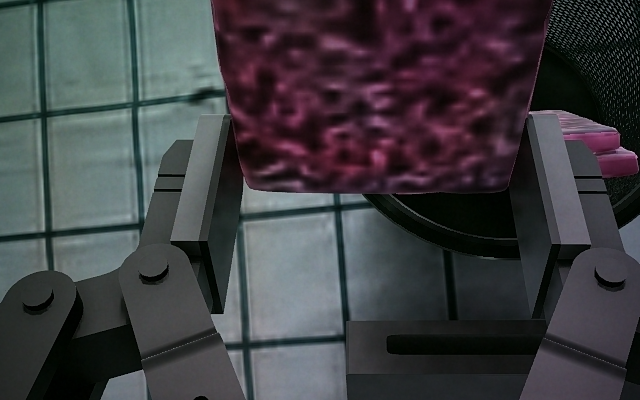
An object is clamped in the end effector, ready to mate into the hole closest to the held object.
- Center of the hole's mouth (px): (493, 344)
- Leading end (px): (376, 188)
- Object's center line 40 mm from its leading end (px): (378, 52)
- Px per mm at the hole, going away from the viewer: 3.1
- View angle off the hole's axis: 30°
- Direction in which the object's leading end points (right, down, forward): [0.05, 0.63, 0.78]
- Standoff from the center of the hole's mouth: 66 mm
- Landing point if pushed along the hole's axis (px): (376, 333)
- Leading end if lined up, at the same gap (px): (528, 199)
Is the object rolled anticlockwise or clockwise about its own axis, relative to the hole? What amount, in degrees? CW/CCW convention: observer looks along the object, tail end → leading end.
Clockwise, 1°
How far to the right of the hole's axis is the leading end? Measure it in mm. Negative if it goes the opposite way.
-34
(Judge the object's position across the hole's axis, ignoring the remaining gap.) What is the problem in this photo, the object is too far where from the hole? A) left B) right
A
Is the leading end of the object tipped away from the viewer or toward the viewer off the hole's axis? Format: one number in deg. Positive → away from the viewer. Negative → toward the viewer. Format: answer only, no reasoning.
0
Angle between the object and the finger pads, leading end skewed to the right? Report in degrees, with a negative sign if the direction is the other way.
0
